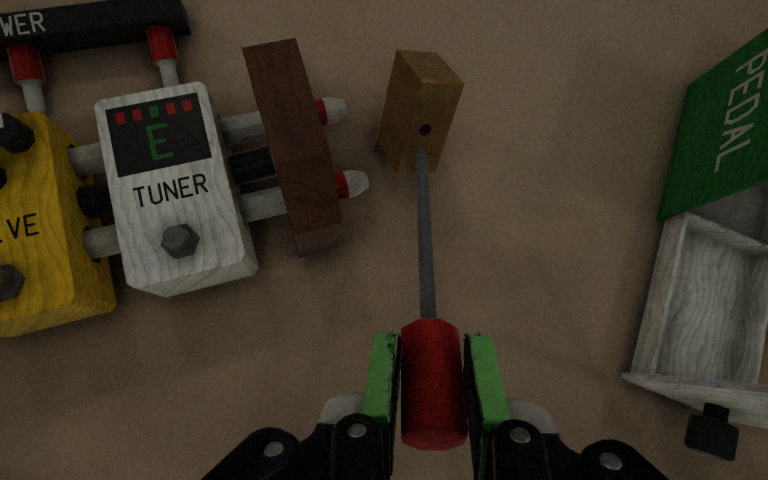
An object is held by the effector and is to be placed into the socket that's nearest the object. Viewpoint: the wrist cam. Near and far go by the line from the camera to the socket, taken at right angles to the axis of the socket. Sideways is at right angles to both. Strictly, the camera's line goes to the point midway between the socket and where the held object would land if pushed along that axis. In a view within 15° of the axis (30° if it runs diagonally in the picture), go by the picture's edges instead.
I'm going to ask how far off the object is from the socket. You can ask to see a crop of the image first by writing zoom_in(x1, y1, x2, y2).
zoom_in(380, 90, 480, 190)
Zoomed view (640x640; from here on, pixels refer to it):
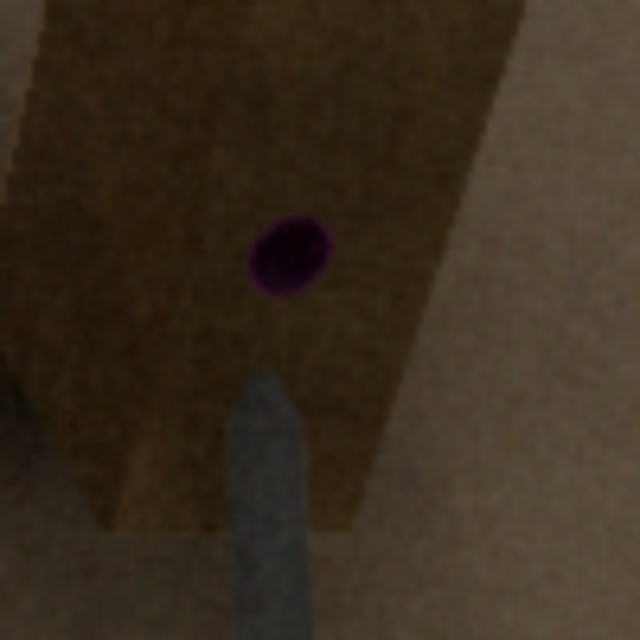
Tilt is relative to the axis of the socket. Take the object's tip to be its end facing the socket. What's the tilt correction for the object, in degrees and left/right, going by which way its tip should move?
18° left
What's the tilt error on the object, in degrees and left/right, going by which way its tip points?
18° right
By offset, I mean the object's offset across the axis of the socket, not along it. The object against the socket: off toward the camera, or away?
away
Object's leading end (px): (262, 380)
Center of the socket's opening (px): (290, 256)
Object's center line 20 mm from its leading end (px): (269, 543)
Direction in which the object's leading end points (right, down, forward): [0.03, -0.74, 0.67]
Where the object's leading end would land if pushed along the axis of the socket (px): (223, 319)
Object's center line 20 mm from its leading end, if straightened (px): (358, 528)
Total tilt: 19°
